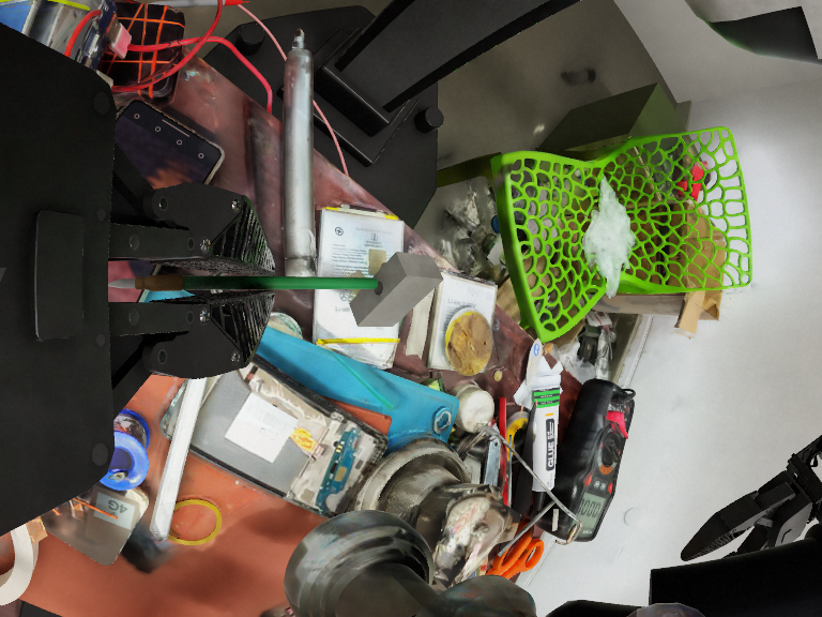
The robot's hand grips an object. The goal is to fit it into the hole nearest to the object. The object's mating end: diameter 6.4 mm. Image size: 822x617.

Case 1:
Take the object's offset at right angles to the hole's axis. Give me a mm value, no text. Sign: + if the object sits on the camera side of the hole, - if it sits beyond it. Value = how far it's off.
1.5
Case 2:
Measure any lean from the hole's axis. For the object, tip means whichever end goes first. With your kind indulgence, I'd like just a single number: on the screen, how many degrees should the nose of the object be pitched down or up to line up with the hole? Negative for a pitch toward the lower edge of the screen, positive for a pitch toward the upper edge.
-3°
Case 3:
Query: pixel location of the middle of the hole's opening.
(378, 288)
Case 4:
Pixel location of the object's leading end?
(374, 283)
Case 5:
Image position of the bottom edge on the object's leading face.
(374, 289)
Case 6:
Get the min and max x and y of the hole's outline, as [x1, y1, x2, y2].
[374, 281, 383, 295]
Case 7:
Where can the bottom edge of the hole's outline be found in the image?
(377, 295)
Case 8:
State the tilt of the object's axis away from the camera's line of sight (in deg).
50°
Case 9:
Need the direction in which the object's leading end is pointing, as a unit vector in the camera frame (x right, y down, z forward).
[0.71, -0.03, 0.70]
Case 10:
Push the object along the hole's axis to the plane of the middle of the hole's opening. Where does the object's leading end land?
(380, 284)
